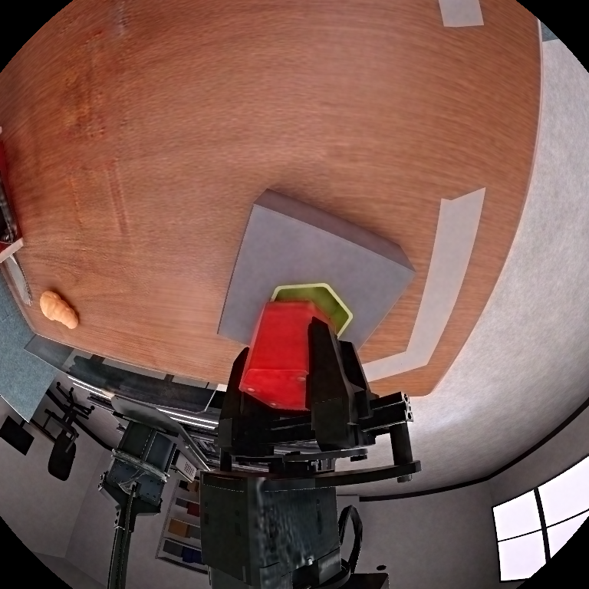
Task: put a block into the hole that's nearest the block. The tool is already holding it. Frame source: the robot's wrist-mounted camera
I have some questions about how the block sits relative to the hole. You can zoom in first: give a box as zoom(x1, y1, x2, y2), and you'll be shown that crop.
zoom(220, 240, 410, 430)
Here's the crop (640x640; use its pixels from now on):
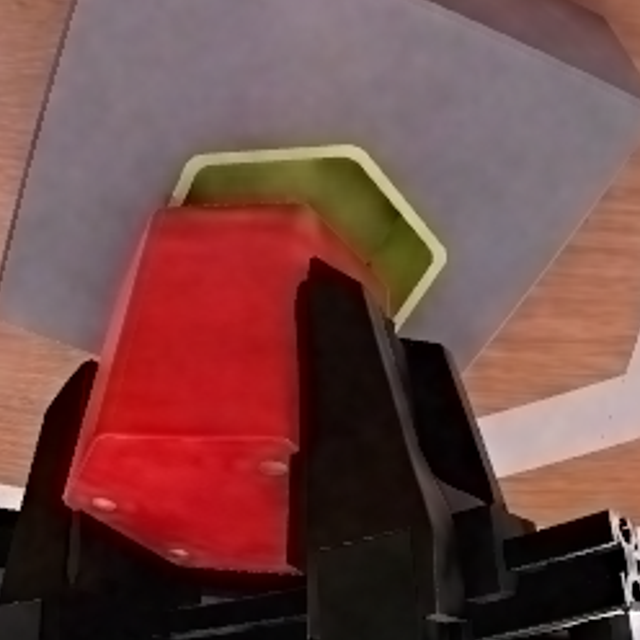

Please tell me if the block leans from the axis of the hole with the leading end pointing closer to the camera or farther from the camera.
Closer

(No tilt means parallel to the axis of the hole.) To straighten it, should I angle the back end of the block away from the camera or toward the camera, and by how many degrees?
Toward the camera, 6 degrees

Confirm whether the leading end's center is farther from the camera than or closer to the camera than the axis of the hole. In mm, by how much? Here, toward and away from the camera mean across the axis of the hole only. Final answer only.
Farther, 3 mm

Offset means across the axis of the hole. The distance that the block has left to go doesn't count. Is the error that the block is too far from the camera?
Yes

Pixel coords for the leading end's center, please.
[251, 294]

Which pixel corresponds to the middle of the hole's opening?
[292, 267]

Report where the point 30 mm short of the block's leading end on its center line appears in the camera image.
[227, 457]

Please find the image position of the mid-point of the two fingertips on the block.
[232, 352]

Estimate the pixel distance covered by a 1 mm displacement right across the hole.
6.2

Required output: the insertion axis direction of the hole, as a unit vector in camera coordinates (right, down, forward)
[0.09, -0.57, 0.81]

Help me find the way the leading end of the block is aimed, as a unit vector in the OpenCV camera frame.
[0.11, -0.66, 0.74]

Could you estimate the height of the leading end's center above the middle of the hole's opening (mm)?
4 mm

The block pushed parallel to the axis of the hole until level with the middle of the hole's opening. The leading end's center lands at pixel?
[253, 277]
